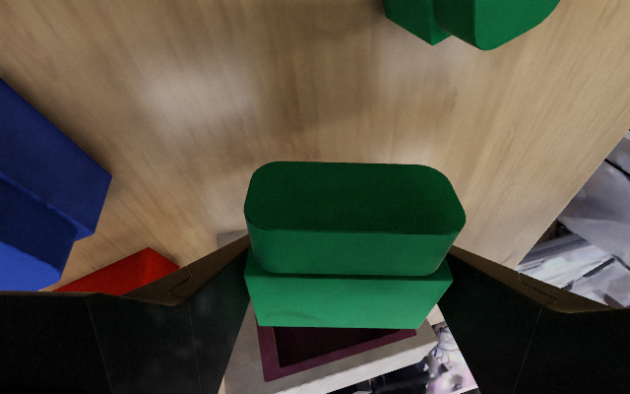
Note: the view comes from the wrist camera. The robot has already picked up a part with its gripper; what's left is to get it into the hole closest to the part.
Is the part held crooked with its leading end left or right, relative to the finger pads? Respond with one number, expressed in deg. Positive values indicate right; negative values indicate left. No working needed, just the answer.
-0.1
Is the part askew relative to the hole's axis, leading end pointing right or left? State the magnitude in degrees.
0.2° right
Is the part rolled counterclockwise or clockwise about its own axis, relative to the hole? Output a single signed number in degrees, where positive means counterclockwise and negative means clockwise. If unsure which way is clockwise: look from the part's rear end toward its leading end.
-16.4
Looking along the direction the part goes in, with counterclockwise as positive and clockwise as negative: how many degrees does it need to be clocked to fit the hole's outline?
16.4°
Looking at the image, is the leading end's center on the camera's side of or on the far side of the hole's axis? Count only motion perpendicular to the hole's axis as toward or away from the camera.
Camera's side
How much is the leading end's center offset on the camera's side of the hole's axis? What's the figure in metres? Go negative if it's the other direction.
0.0071
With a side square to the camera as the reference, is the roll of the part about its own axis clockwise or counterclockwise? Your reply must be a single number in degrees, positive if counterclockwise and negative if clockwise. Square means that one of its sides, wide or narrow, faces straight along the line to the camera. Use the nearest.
11.3
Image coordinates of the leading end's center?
(336, 290)
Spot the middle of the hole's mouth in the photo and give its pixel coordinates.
(332, 316)
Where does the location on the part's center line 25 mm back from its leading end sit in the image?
(342, 257)
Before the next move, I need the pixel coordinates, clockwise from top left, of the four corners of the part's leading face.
(267, 257), (402, 260), (419, 329), (257, 326)
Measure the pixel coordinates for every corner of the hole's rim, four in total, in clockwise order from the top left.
(267, 302), (374, 275), (400, 331), (279, 368)
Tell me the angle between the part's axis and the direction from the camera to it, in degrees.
27.4
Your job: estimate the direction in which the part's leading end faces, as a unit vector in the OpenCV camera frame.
[-0.02, 0.71, 0.71]
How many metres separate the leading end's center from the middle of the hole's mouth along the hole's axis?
0.0449 m
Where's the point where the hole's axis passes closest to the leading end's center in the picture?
(339, 275)
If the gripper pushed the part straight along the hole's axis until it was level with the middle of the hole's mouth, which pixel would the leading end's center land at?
(330, 329)
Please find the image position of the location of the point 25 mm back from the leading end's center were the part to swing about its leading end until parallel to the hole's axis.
(342, 257)
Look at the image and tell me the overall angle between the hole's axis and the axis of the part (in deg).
0.2
